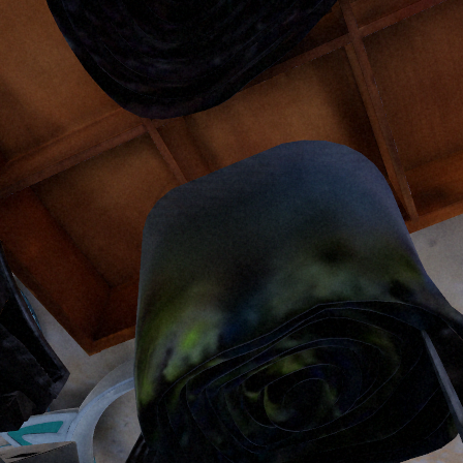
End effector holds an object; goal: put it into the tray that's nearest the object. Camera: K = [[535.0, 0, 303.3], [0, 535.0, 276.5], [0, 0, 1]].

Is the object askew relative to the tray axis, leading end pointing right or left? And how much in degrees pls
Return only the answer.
Left, 2°
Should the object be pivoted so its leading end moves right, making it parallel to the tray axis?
Yes
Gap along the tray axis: 5.65 cm
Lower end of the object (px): (284, 252)
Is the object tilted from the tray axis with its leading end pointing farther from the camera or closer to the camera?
Closer
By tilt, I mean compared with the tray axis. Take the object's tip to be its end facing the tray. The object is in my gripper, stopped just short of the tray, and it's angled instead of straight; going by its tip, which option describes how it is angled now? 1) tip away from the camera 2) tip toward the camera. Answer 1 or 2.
2
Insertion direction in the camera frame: [-0.09, -0.57, 0.82]
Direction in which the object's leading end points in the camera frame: [-0.15, -0.72, 0.68]
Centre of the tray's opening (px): (293, 177)
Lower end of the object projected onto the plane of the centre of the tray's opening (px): (276, 180)
